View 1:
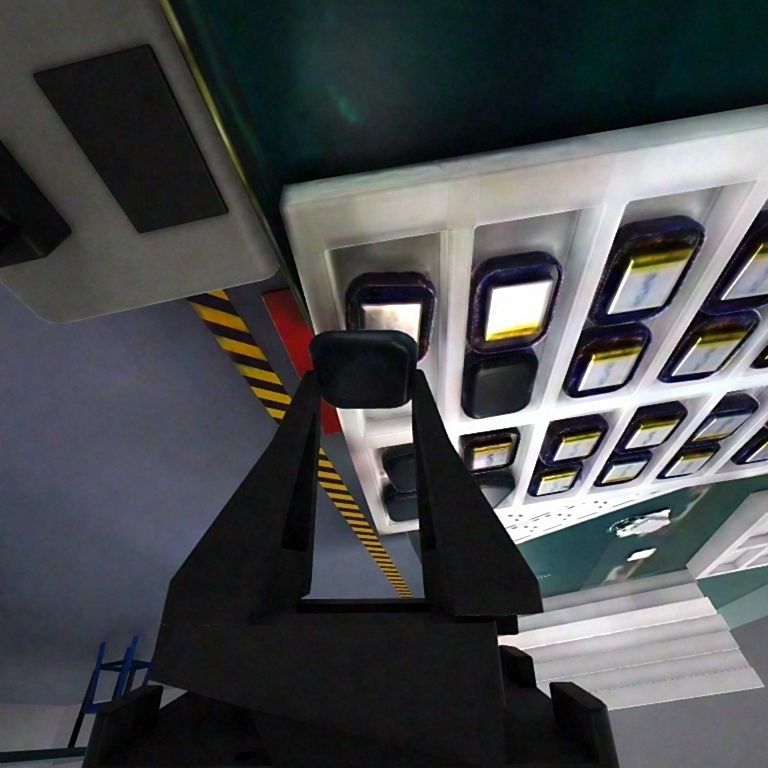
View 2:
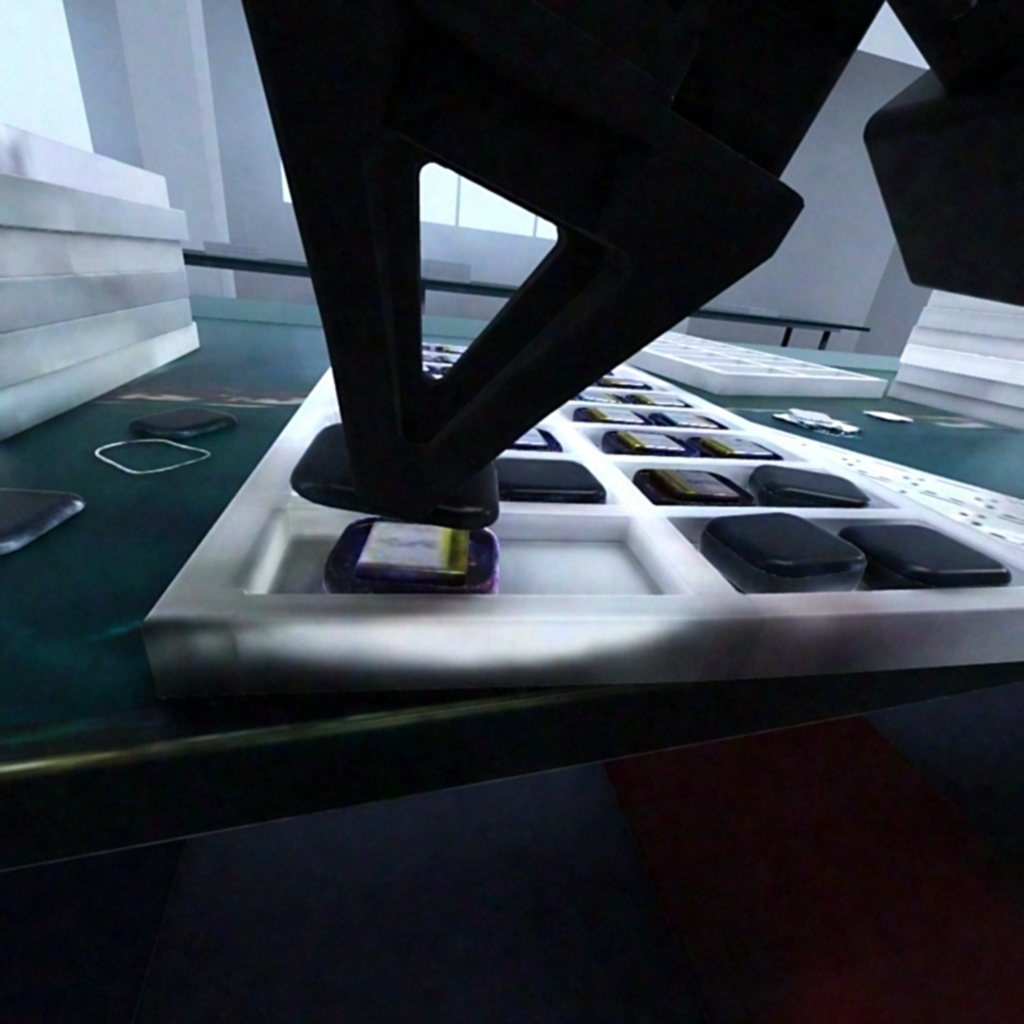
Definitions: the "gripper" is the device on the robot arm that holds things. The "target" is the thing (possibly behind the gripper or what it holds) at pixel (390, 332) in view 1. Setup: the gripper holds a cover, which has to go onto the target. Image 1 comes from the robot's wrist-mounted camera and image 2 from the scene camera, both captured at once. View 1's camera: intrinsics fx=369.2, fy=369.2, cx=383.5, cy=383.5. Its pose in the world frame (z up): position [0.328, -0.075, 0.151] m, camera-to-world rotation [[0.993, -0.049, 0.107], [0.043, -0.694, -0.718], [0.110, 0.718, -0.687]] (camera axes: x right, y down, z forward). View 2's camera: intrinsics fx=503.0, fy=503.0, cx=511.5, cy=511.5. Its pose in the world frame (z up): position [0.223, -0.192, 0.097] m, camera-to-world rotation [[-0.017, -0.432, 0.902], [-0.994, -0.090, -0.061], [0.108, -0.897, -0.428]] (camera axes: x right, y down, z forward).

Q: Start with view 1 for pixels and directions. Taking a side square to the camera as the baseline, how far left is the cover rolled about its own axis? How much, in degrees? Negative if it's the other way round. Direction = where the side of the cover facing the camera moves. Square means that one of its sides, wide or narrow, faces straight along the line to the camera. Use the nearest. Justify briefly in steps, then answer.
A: Across its leading end, its midline runs from (314, 372) to (416, 371)
Square to the camera, that would run from (314, 370) to (415, 373)
So it's rolled about 4° left
Answer: 4

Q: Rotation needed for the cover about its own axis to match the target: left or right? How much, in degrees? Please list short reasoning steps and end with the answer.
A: Across its leading end, its midline runs from (314, 372) to (416, 371)
Matched to the target, that would run from (314, 371) to (416, 372)
So it's rolled about 2° left
Answer: right, 2°

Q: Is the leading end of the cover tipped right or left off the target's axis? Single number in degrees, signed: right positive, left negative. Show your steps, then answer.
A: Leading end at (365, 372)
10 mm back along its center line: (364, 393)
If it were straight, that would be at (367, 391)
The difference has a component of 3.3 px left
At about 2.75 px/mm, that's 3.3 / 2.75 = 1.2 mm
Its rear end leans asin(1.2 / 10) = 7° that way, so its leading end points right
Answer: 7

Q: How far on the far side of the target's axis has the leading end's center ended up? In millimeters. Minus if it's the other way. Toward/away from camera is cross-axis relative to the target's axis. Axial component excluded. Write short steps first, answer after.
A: View 1: leading end at (365, 372), target at (390, 332)
View 2: leading end at (404, 475), target at (417, 544)
Let g be the gap along the axis, d the offset away from view 1's camera, and s the offset to the right in view 1
s ≈ -12.6 mm
In view 1 it looks 12.9 mm out along the axis: 0.63 g + 0.78 d + 0.05 s = 12.9
In view 2 it looks 16.4 mm out along the axis: 0.87 g + 0.01 d + 0.5 s = 16.4
Solving: g = 26.1 mm, d = -3.8 mm
Answer: -3.8

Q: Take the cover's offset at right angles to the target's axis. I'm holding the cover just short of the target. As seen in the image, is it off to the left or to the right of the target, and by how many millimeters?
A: To the left, 12.6 mm

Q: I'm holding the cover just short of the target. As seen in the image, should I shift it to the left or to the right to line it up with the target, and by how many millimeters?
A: To the right, 12.6 mm

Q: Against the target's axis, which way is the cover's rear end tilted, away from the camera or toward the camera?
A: away
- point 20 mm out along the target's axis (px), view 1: (396, 363)
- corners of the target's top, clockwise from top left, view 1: (358, 305), (423, 301), (418, 355), (361, 359)
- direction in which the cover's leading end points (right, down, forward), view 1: [0.00, -0.81, 0.59]
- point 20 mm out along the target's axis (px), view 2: (419, 479)
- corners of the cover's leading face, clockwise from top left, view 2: (324, 424), (495, 459), (501, 538), (275, 498)
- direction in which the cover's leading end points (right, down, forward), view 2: [-0.25, 0.83, 0.50]
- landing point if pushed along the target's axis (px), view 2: (402, 567)
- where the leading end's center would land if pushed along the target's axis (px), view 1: (360, 330)
